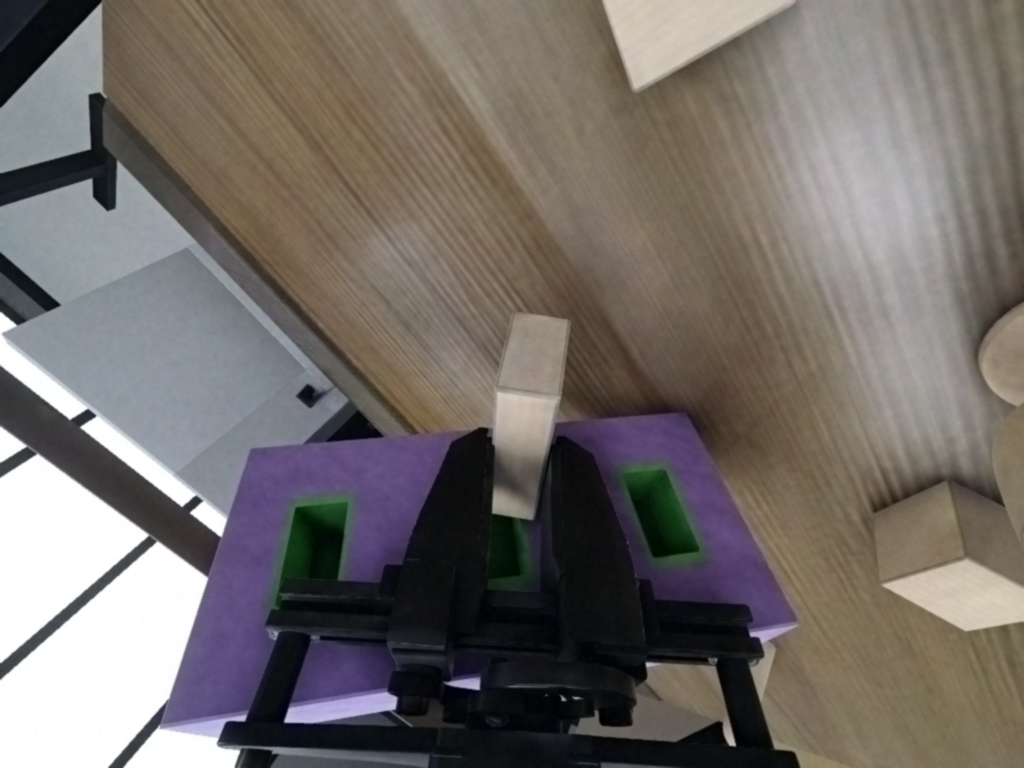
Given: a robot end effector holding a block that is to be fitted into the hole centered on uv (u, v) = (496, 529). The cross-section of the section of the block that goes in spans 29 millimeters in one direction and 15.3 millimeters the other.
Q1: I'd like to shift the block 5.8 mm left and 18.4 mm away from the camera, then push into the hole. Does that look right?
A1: No. That move goes the wrong way. Roll the block 17 deg counterclockwise, as seen from its tail end. Move the block 5.8 mm left and 18.4 mm toward the camera. Then slide it straight in.

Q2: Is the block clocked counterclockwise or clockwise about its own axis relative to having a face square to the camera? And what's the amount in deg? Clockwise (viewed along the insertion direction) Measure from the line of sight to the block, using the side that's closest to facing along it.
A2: 2 deg clockwise

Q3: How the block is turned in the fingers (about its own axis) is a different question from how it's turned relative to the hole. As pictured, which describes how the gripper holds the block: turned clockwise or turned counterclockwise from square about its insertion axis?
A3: It's held turned clockwise from square.

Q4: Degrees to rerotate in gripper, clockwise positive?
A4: -7°
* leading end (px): (518, 479)
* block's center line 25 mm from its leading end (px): (523, 436)
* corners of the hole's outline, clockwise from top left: (467, 489), (514, 484), (529, 574), (474, 581)
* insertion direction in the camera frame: [-0.05, 0.68, 0.73]
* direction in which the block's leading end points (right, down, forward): [-0.06, 0.68, 0.73]
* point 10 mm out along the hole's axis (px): (497, 514)
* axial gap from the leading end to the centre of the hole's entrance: 0.4 mm
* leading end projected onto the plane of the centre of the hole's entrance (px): (518, 479)
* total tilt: 0 deg
